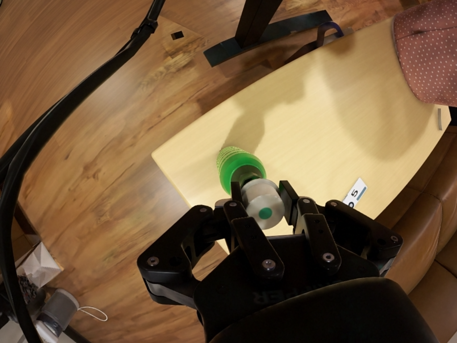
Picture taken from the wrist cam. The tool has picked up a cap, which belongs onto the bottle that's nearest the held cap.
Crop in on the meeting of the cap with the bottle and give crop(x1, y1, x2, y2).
crop(210, 150, 310, 250)
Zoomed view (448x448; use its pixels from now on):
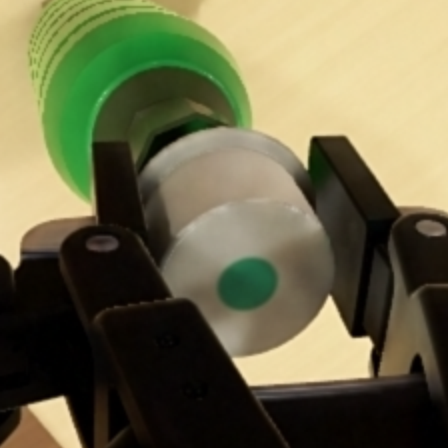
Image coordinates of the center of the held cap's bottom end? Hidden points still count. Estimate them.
(219, 217)
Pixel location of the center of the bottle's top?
(193, 175)
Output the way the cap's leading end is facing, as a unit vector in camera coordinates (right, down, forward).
[-0.06, -0.34, 0.94]
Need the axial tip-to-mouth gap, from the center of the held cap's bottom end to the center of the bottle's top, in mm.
40
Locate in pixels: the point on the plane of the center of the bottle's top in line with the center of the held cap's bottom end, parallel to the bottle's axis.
(176, 162)
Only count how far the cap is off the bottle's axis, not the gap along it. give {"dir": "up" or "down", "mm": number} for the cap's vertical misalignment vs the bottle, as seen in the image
{"dir": "up", "mm": 3}
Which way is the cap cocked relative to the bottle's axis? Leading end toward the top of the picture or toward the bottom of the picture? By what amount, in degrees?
9 degrees up
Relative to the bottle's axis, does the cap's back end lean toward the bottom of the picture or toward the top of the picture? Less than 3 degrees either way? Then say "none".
Down
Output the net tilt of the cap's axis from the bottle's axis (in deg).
10
